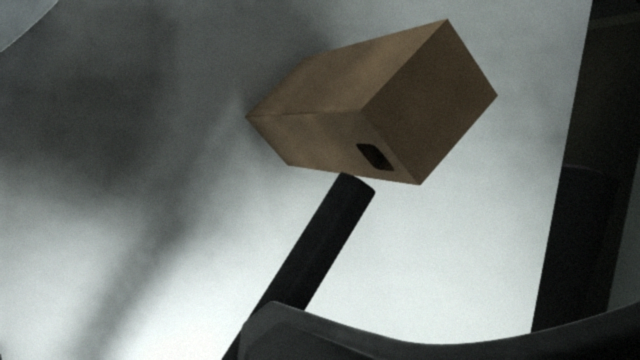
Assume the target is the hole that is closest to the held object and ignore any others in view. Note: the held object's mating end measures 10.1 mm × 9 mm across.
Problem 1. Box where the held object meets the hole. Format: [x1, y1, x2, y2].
[240, 70, 460, 290]
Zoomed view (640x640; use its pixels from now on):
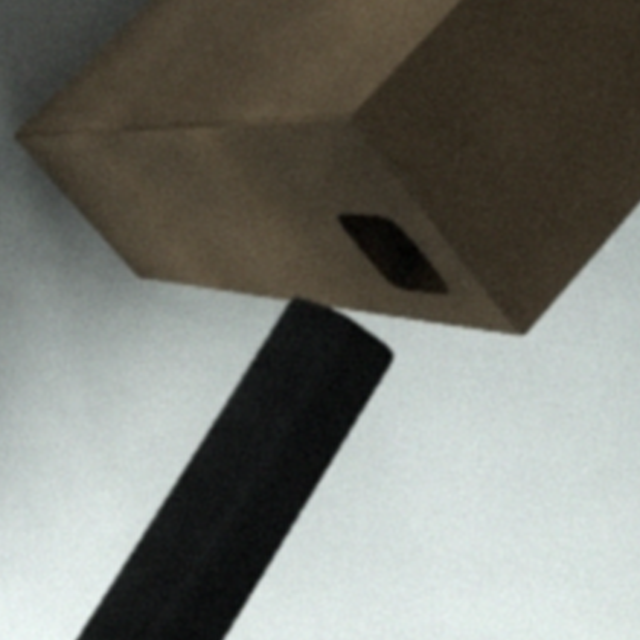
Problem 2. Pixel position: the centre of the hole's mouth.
(392, 253)
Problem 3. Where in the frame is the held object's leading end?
(346, 322)
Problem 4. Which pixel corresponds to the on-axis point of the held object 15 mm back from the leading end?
(263, 455)
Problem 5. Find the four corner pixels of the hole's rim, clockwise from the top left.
(330, 212), (392, 215), (457, 296), (392, 288)
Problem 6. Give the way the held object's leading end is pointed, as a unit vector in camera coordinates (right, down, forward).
[0.53, -0.84, 0.09]
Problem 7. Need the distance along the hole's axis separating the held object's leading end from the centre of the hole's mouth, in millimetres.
6.4
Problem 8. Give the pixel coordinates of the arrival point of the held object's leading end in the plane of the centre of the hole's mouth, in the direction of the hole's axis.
(388, 275)
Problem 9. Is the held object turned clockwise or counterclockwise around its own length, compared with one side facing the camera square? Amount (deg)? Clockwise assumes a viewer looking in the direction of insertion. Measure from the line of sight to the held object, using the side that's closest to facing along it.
33° clockwise
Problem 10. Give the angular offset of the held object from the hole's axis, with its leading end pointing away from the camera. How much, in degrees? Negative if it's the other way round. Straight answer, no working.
-10
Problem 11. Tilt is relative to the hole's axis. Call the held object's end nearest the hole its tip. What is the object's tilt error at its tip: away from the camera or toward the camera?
The tip is off by 10° toward the camera.
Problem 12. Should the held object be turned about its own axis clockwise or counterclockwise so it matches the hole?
Counterclockwise
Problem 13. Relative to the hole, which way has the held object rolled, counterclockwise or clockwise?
Clockwise
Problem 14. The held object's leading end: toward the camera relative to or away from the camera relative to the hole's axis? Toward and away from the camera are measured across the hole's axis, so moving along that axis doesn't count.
Away
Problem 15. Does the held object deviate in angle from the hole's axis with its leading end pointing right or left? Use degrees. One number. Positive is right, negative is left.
-10
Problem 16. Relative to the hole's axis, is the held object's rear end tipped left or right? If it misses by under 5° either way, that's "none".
Right
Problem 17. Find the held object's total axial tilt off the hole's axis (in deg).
14
